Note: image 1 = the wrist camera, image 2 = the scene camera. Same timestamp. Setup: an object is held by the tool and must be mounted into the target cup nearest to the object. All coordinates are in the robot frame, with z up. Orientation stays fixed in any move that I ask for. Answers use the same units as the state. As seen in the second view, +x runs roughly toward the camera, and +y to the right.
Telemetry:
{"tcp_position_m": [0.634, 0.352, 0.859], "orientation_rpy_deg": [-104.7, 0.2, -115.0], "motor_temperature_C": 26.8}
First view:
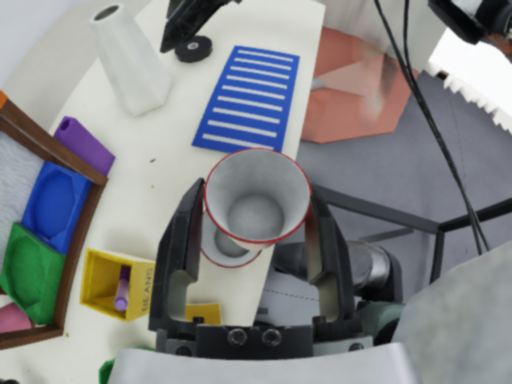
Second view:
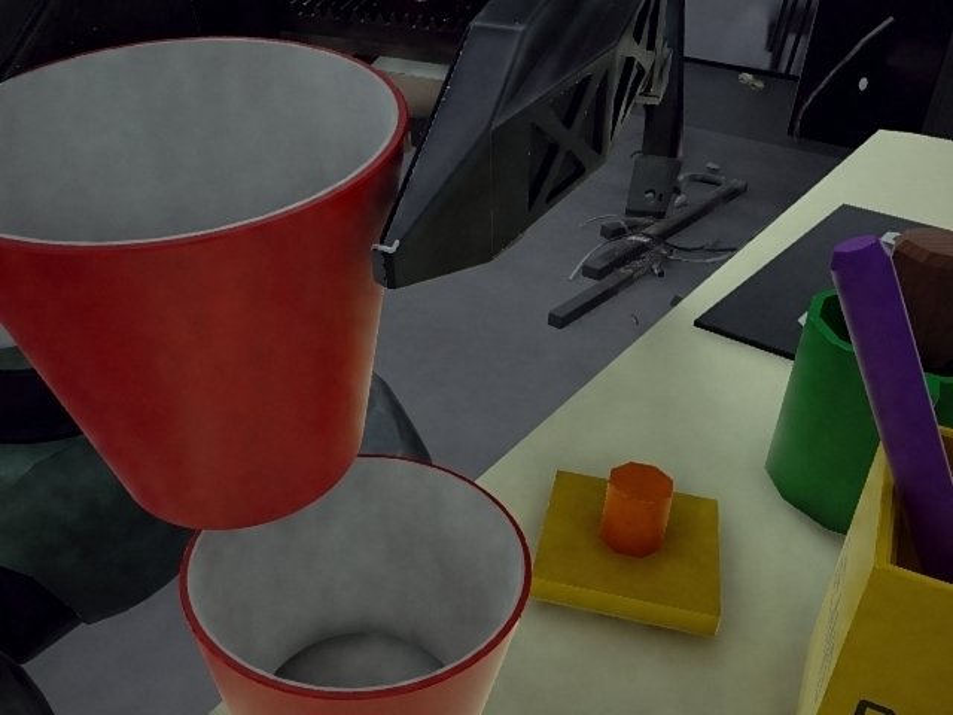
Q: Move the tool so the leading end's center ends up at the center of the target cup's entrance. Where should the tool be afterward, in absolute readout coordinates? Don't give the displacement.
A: [0.639, 0.369, 0.840]
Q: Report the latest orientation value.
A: [-104.7, 0.2, -115.0]
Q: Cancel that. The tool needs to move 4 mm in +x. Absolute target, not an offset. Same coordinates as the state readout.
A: [0.638, 0.352, 0.859]
